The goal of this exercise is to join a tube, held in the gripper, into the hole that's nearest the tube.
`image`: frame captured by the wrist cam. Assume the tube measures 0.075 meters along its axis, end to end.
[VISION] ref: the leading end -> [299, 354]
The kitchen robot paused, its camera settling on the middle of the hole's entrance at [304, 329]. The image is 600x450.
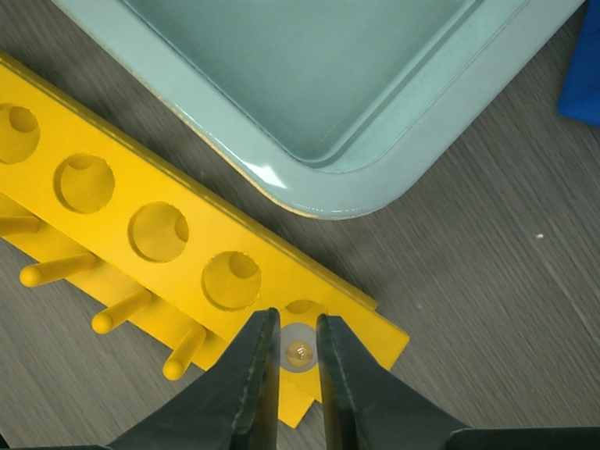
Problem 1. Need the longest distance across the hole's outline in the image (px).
60

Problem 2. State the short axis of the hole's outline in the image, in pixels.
59

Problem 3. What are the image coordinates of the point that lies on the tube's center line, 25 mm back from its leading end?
[299, 352]

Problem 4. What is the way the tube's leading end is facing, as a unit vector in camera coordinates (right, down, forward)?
[0.01, 0.23, 0.97]

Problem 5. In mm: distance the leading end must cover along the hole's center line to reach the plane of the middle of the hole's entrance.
Can't tell exactly from nearly end-on: about 0 to 22 mm. A look from the side would settle it.

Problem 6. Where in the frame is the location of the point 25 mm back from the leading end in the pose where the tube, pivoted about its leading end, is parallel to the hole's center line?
[302, 372]

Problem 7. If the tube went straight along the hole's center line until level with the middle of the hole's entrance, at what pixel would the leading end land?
[299, 353]

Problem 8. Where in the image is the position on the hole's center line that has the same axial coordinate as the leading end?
[304, 330]

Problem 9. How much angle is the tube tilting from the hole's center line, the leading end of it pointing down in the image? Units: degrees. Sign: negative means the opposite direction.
15

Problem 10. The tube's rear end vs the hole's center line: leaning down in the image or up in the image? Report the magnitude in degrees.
15 deg up

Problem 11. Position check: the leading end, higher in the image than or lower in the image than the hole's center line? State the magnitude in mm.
8.6 mm lower

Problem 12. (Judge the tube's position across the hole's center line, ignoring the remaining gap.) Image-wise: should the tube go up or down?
Up
